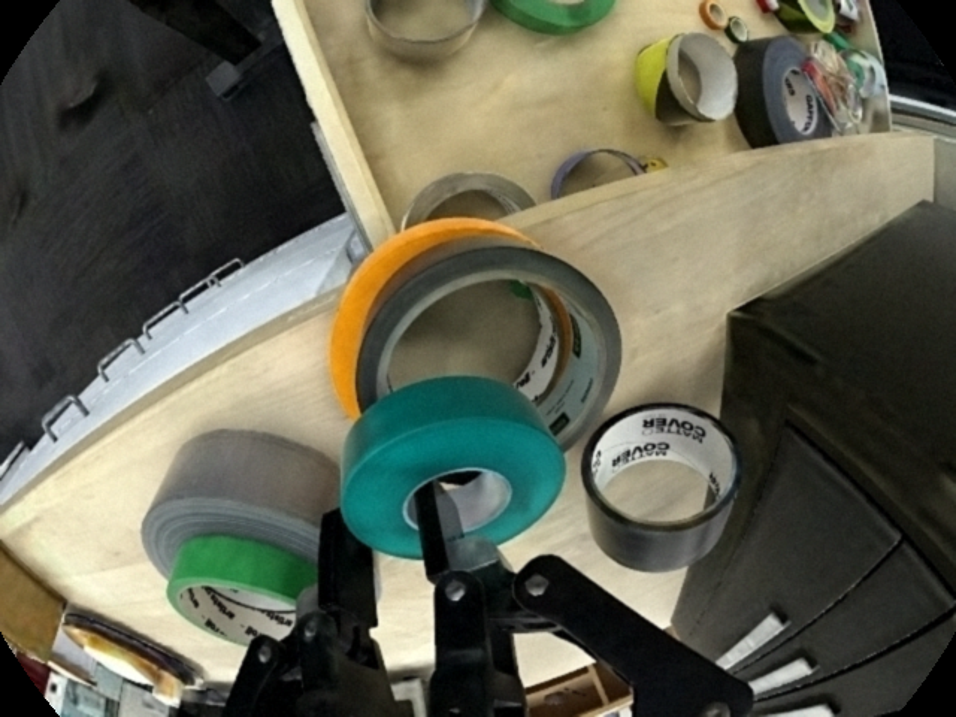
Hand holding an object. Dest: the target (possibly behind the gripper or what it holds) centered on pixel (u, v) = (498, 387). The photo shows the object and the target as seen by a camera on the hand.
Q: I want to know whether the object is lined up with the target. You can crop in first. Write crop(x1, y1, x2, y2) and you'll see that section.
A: crop(140, 190, 640, 690)
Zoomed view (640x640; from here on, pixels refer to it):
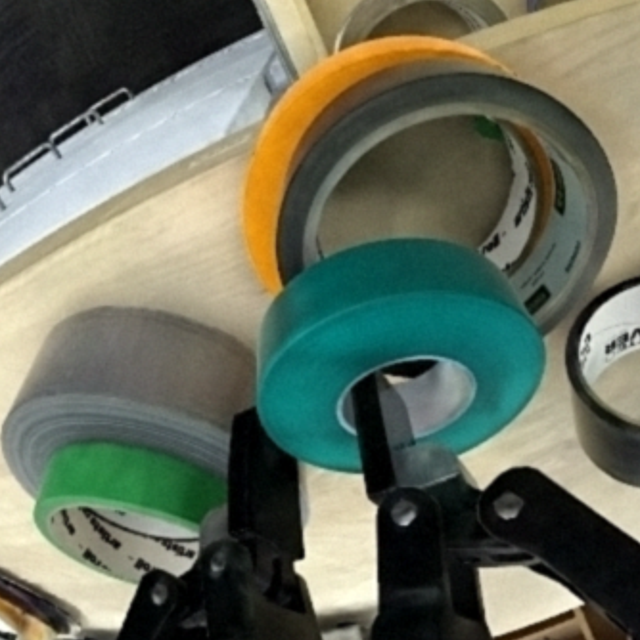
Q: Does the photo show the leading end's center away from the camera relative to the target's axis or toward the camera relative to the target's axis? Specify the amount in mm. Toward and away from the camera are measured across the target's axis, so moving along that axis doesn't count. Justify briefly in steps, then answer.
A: Leading end at (392, 346), target at (458, 253)
Gap along the axis ≈ 7.0 mm
Pushed straight in, it lands at (388, 330)
Its miss has a component of 51.4 px away from the camera
Scale that way ≈ 2.85 px/mm
Offset = 51.4 / 2.85 = 18.0 mm
Answer: away, 18.0 mm
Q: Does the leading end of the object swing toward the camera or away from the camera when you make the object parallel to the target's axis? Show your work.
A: Leading end at (392, 346)
10 mm back along its center line: (399, 374)
If it were straight, that would be at (398, 372)
The difference has a component of 2.0 px away from the camera
At about 2.63 px/mm, that's 2.0 / 2.63 = 0.8 mm
Its back end leans asin(0.8 / 10) = 5° that way, so its leading end points toward the camera
Answer: away
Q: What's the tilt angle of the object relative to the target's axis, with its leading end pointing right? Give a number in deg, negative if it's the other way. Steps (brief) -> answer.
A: Leading end at (392, 346)
10 mm back along its center line: (399, 374)
If it were straight, that would be at (398, 372)
The difference has a component of 0.6 px right
At about 3.86 px/mm, that's 0.6 / 3.86 = 0.2 mm
Its back end leans asin(0.2 / 10) = 1° that way, so its leading end points left
Answer: -1
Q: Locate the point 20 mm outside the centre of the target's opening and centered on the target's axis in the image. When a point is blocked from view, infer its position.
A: (481, 298)
